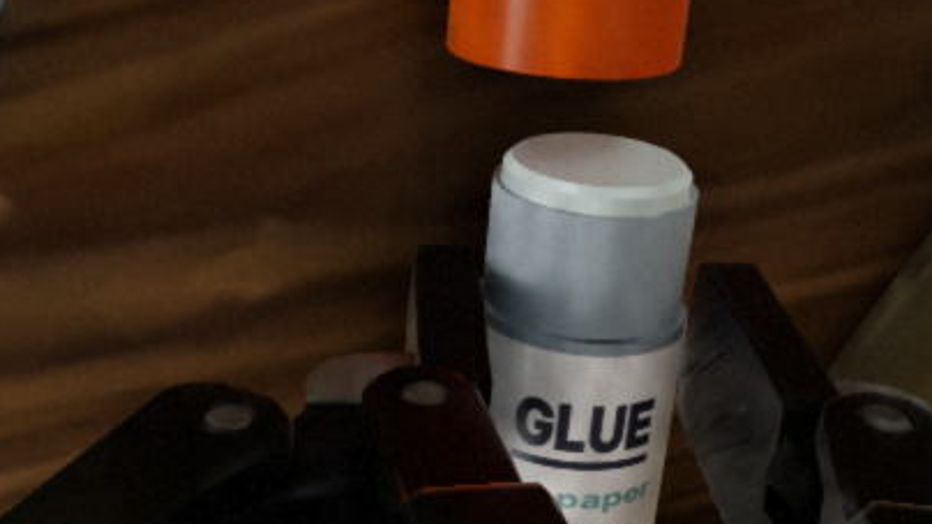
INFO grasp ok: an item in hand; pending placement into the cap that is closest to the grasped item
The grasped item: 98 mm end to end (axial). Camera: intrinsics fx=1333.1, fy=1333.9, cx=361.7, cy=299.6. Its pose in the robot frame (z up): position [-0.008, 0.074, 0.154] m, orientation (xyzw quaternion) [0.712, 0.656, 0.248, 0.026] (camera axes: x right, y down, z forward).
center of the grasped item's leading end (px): (598, 157)
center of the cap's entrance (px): (562, 54)
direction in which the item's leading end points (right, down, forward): [0.05, -0.91, -0.41]
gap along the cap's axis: 11.6 mm
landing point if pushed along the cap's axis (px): (610, 59)
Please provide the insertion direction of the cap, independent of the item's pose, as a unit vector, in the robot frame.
[-1.00, 0.07, 0.00]
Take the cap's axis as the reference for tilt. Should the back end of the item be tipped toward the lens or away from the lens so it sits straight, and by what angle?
Toward the lens, 3°
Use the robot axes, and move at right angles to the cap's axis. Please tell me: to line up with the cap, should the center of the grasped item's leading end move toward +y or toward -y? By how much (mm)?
4.4 mm -y
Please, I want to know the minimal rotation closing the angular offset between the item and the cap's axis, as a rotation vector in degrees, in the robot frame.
[0, -3, -1]
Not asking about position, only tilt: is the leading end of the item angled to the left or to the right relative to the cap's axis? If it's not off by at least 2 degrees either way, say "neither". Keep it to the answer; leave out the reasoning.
neither
